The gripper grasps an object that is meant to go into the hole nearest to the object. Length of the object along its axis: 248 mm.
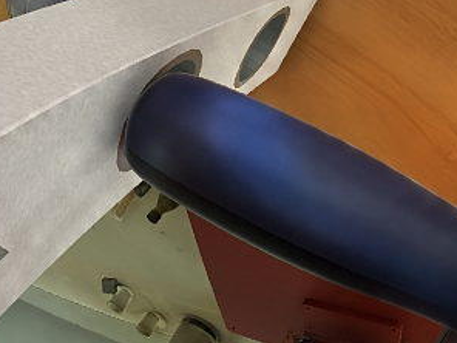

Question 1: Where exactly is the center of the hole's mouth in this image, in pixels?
(160, 111)
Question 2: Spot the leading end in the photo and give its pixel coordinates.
(138, 112)
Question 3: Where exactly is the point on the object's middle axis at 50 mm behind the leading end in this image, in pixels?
(315, 201)
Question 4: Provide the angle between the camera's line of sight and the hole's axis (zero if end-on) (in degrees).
71°
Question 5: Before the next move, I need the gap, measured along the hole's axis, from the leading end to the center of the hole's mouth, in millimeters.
1.6 mm
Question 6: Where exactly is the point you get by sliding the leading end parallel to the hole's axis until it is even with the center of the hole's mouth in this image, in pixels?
(134, 109)
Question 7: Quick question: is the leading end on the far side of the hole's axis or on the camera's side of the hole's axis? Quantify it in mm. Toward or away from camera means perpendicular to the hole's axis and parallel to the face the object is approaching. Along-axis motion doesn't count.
camera's side, 18.2 mm
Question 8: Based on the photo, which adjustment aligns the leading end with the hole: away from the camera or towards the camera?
away
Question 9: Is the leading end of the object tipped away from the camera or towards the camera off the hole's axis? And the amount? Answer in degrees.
0°
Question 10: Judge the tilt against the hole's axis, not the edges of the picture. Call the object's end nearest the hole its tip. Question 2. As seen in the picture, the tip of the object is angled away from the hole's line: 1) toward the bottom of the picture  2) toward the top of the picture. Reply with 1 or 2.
1
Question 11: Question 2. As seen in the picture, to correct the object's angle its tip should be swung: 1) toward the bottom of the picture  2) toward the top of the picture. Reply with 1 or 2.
2
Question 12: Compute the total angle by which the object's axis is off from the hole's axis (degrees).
7°
